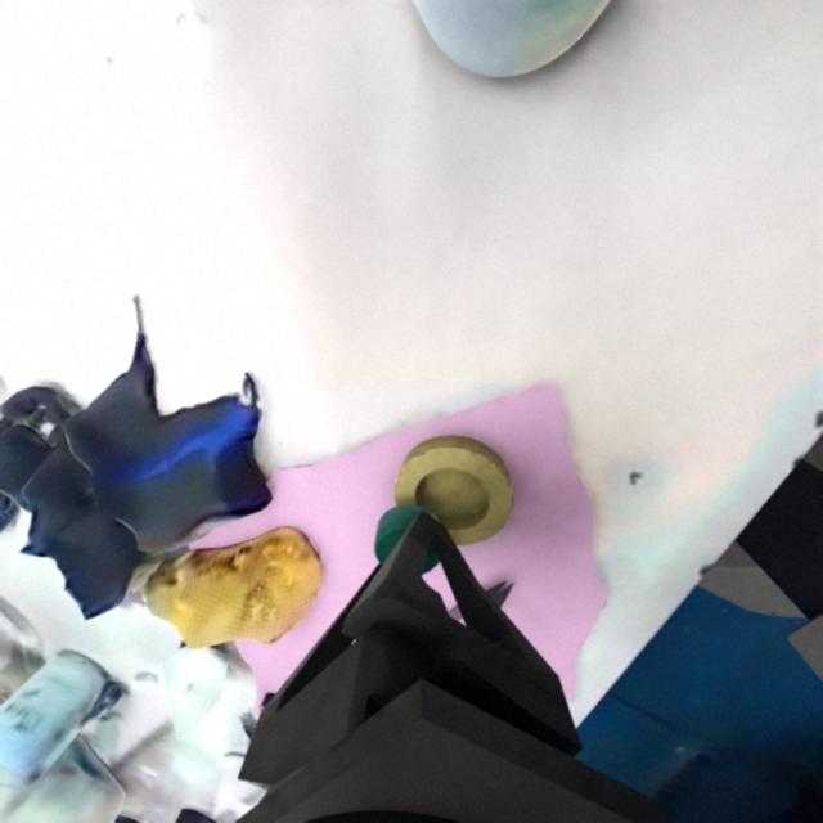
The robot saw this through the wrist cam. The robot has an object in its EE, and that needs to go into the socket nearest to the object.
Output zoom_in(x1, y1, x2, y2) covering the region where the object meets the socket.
zoom_in(310, 420, 540, 650)
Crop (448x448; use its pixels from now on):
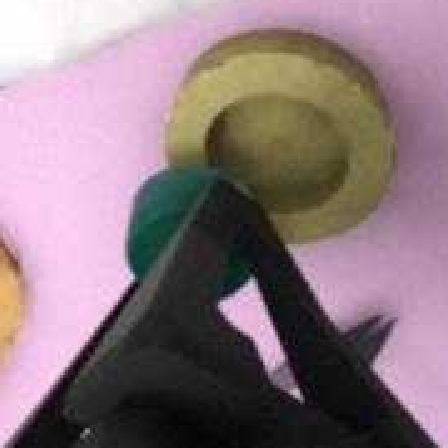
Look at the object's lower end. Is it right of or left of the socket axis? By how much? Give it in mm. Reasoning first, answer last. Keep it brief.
Leading end at [193, 215], socket at [275, 156]
Gap along the axis ≈ 4.7 mm
Pushed straight in, it lands at [197, 203]
Its miss has a component of 68.8 px left
Scale that way ≈ 3.78 px/mm
Offset = 68.8 / 3.78 = 18.2 mm
=> 18.2 mm left
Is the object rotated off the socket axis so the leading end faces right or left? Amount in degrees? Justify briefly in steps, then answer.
Leading end at [193, 215]
10 mm back along its center line: [192, 244]
If it were straight, that would be at [186, 243]
The difference has a component of 5.7 px right
At about 3.94 px/mm, that's 5.7 / 3.94 = 1.4 mm
Its back end leans asin(1.4 / 10) = 8° that way, so its leading end points left
=> 8° left
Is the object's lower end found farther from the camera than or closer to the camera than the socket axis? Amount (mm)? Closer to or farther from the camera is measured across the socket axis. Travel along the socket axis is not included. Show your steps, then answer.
Leading end at [193, 215], socket at [275, 156]
Gap along the axis ≈ 4.7 mm
Pushed straight in, it lands at [197, 203]
Its miss has a component of 63.3 px farther from the camera
Scale that way ≈ 3.0 px/mm
Offset = 63.3 / 3.0 = 21.1 mm
=> 21.1 mm farther
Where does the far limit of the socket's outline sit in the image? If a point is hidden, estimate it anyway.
[263, 212]
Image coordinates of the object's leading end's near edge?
[201, 164]
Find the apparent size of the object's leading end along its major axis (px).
127
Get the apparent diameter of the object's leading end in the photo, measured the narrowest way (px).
99
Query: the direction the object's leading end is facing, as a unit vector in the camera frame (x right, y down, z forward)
[0.03, -0.41, 0.91]
